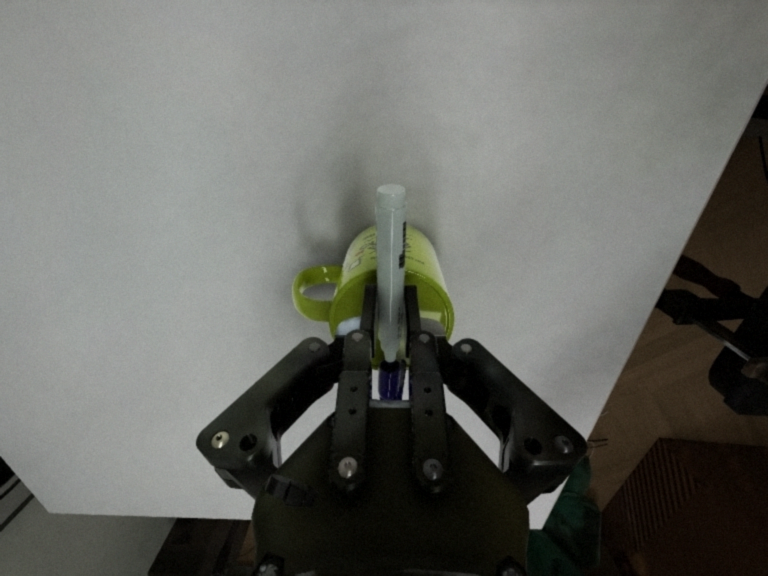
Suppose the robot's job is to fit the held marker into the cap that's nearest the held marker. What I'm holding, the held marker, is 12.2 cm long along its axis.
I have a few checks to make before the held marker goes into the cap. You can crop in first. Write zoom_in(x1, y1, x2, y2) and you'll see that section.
zoom_in(340, 300, 440, 400)
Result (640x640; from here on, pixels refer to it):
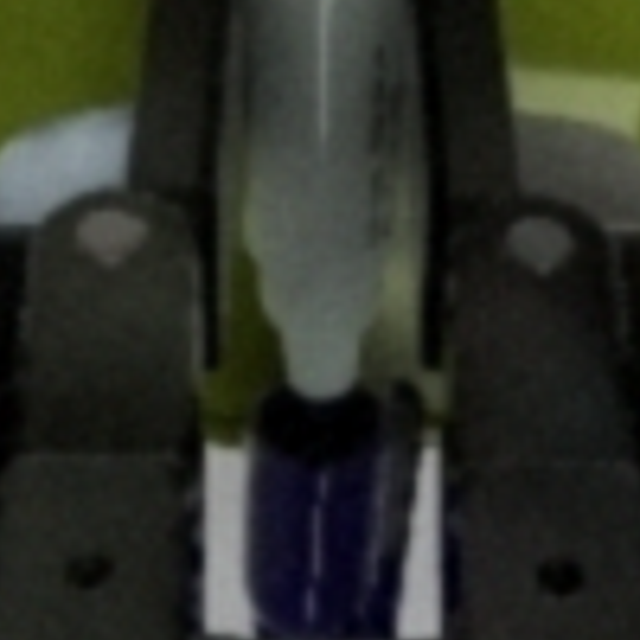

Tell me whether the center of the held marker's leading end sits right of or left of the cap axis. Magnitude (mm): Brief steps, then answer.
Leading end at (321, 417), cap at (318, 419)
Gap along the axis ≈ 1.7 mm
Pushed straight in, it lands at (320, 429)
Its miss has a component of 2.4 px right
Scale that way ≈ 9.33 px/mm
Offset = 2.4 / 9.33 = 0.3 mm
=> Right, 0.3 mm

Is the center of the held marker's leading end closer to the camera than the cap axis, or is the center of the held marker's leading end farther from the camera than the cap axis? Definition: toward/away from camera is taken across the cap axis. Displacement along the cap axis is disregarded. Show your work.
Leading end at (321, 417), cap at (318, 419)
Gap along the axis ≈ 1.7 mm
Pushed straight in, it lands at (320, 429)
Its miss has a component of 9.7 px closer to the camera
Scale that way ≈ 6.37 px/mm
Offset = 9.7 / 6.37 = 1.5 mm
=> Closer

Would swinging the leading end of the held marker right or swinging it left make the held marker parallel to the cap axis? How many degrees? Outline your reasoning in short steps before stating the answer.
Leading end at (321, 417)
50 mm back along its center line: (323, 66)
If it were straight, that would be at (351, 11)
The difference has a component of 23.6 px left
At about 10.75 px/mm, that's 23.6 / 10.75 = 2.2 mm
Its tail end leans asin(2.2 / 50) = 3° that way, so its leading end points right
=> Left, 3°

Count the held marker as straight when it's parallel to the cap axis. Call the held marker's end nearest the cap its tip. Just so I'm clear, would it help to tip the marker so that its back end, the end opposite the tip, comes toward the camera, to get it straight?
No

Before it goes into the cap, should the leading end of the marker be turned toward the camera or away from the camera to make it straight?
toward

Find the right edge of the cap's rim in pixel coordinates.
(380, 424)

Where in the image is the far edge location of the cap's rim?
(321, 379)

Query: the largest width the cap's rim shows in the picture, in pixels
122 px

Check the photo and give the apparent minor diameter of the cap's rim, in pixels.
83 px

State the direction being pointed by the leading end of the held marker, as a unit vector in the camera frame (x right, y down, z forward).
[0.01, 0.79, 0.61]

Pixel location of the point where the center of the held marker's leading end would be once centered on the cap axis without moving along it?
(319, 407)
